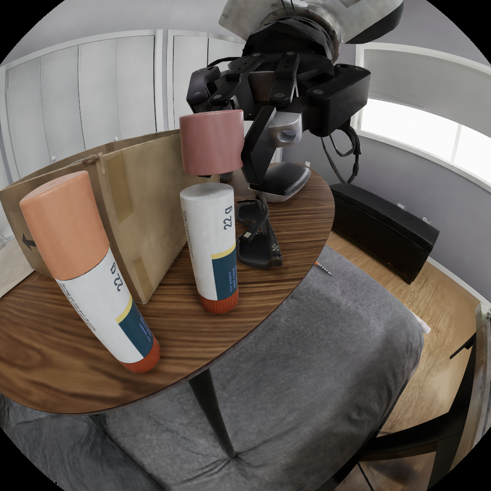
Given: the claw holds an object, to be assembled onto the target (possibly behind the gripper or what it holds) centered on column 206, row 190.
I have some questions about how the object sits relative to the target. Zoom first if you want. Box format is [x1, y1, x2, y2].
[140, 110, 280, 250]
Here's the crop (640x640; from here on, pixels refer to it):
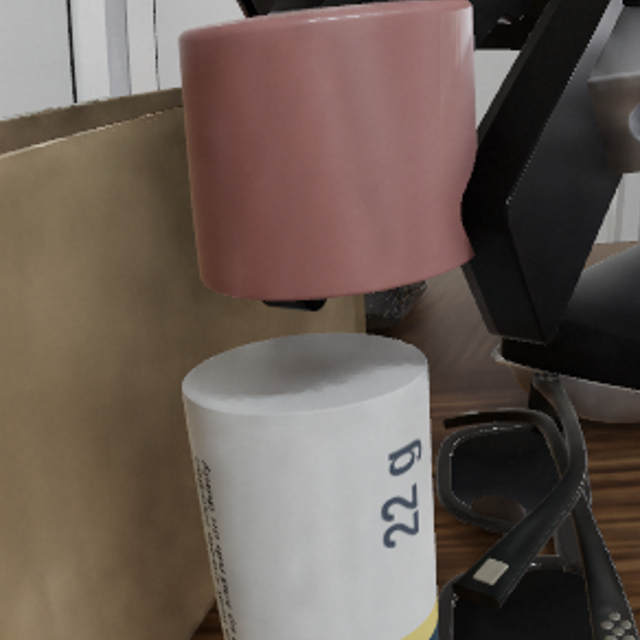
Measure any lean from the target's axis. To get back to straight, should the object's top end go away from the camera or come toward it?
Away
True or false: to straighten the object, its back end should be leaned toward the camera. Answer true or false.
false
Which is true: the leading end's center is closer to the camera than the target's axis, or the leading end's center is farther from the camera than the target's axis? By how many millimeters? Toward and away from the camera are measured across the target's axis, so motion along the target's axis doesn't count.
6 mm closer
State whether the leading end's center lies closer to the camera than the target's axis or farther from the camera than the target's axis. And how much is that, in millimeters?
6 mm closer
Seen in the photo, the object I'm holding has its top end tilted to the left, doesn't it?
Yes
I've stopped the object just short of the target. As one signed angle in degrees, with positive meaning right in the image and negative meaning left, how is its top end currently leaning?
-3°
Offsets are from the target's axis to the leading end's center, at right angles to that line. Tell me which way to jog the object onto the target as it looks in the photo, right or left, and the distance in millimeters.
Left, 5 millimeters
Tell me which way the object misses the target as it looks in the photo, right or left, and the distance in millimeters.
Right, 5 millimeters
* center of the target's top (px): [303, 367]
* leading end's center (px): [340, 255]
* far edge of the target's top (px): [303, 333]
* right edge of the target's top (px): [427, 357]
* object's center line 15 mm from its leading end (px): [324, 107]
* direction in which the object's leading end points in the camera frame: [0.05, 0.79, 0.61]
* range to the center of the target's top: 10.6 cm
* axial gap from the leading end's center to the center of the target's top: 13 mm
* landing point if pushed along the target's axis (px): [348, 381]
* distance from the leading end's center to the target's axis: 7 mm
